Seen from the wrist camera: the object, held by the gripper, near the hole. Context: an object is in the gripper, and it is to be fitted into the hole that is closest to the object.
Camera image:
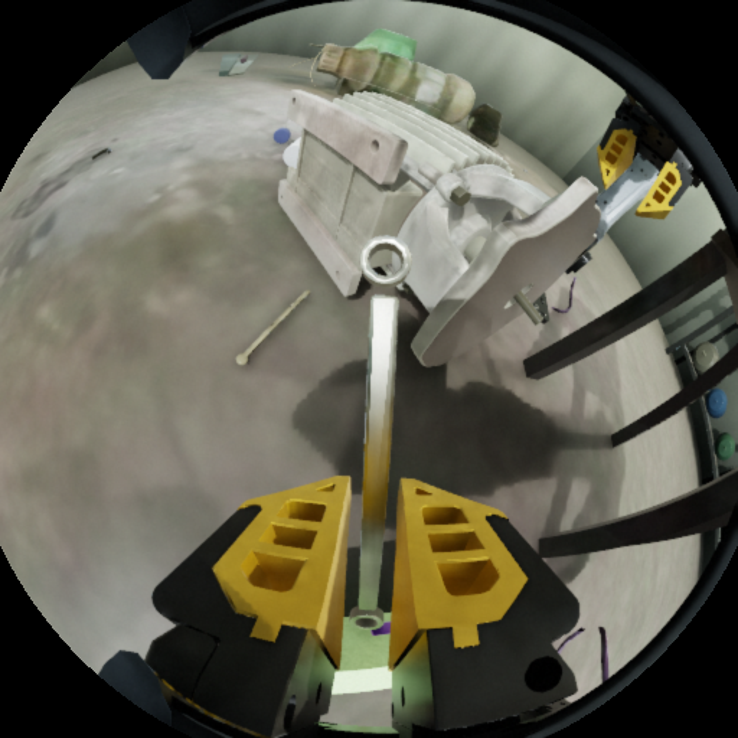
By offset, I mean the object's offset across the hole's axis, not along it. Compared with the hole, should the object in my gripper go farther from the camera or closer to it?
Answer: It should go farther from the camera.
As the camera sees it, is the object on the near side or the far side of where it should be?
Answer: the near side
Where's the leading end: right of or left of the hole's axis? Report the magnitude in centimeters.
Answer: 1.10 cm left
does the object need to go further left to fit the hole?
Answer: no
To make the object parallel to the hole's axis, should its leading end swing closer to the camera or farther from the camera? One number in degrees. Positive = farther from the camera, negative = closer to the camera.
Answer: 0.3
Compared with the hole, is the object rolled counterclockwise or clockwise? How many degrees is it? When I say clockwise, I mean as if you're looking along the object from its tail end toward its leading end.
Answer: 12.4 degrees clockwise
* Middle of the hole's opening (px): (387, 627)
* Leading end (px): (366, 625)
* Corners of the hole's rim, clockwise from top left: (370, 624), (401, 620), (405, 630), (373, 635)
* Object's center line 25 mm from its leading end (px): (368, 599)
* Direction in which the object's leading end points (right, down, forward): [-0.04, 0.99, 0.13]
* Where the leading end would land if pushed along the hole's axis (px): (365, 634)
